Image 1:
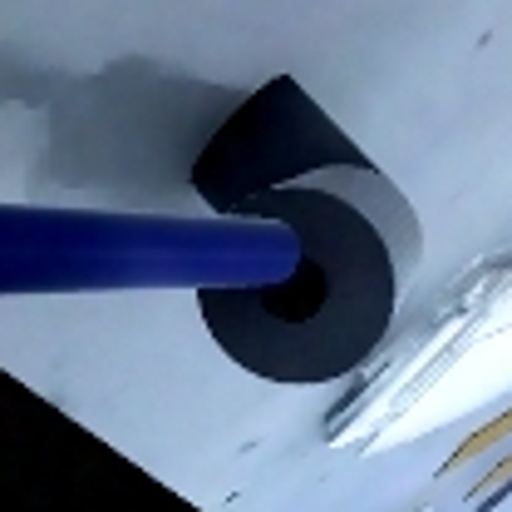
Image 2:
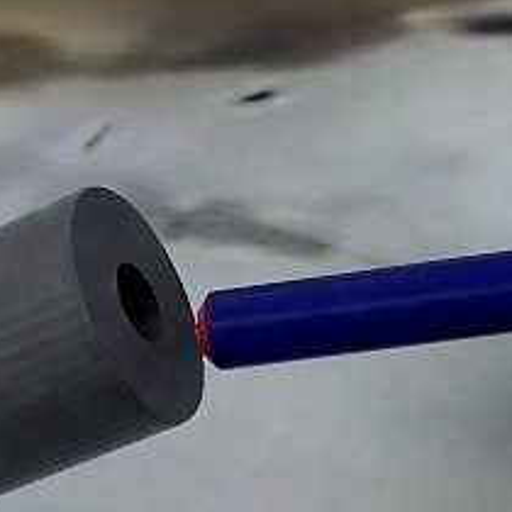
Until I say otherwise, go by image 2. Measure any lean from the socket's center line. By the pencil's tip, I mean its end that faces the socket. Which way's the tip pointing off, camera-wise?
Toward the camera.
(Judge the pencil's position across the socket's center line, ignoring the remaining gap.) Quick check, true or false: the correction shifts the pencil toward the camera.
False
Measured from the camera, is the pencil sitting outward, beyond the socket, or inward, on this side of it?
Inward
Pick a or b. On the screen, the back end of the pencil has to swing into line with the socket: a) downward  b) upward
b
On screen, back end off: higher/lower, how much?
Lower, 15°
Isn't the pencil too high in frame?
No
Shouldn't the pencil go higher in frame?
Yes
